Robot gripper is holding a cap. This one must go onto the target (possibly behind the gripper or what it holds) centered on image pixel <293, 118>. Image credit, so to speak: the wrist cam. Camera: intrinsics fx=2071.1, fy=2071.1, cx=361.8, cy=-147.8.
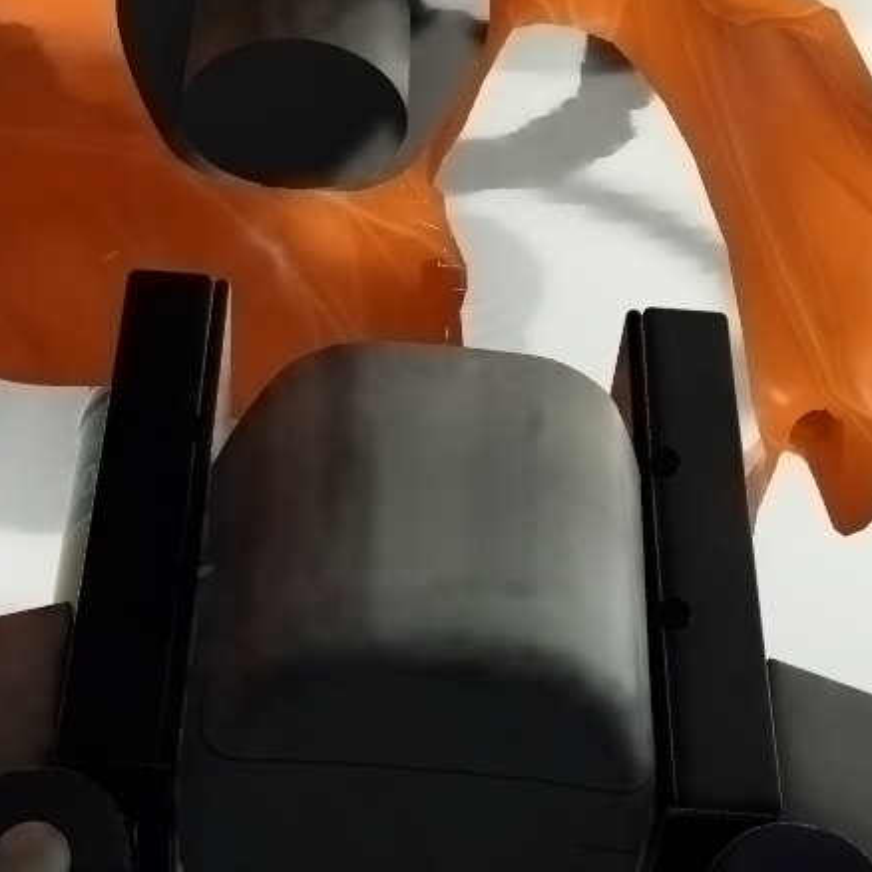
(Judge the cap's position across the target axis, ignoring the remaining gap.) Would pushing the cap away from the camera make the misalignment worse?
Yes
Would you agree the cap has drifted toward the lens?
No
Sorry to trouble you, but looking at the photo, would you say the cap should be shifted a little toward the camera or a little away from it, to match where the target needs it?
toward
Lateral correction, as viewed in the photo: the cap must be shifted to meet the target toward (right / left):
Left
